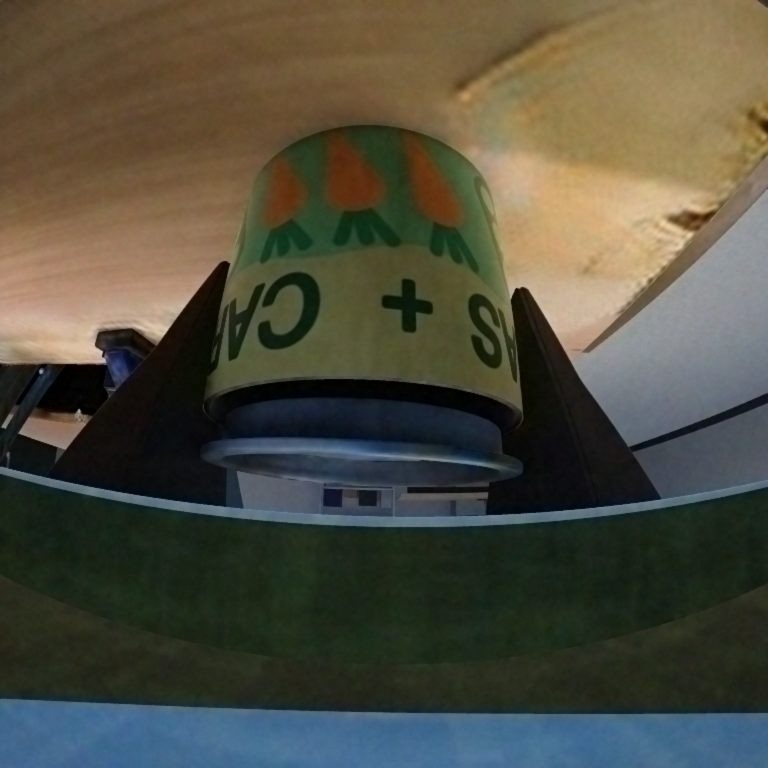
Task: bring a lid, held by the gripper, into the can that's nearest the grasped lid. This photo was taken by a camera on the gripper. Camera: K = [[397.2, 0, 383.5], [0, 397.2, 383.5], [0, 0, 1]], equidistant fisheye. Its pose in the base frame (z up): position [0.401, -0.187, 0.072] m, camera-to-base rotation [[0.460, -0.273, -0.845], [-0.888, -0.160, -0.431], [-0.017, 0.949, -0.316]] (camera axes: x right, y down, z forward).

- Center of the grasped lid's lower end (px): (362, 435)
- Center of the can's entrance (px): (362, 428)
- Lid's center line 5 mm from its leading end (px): (361, 458)
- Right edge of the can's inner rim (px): (506, 431)
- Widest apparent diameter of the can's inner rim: 308 px
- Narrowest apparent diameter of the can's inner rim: 71 px
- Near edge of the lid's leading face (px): (364, 397)
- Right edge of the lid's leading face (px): (493, 440)
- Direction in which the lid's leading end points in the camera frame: [0.04, -0.95, 0.32]
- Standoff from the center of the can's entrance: 1 mm
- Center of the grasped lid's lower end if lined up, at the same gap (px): (362, 431)
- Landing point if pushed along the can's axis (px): (362, 432)

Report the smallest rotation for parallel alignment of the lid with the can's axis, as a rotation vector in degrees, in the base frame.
[1, 0, 0]

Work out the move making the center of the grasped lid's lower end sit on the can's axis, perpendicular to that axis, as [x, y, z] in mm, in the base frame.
[3.8, 1.8, 0.0]

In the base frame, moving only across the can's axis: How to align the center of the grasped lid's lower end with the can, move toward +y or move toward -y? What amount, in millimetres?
+y, 2 mm

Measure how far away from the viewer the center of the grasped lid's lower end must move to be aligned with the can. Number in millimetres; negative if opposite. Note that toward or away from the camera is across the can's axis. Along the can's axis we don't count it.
-4
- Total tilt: 1 degree
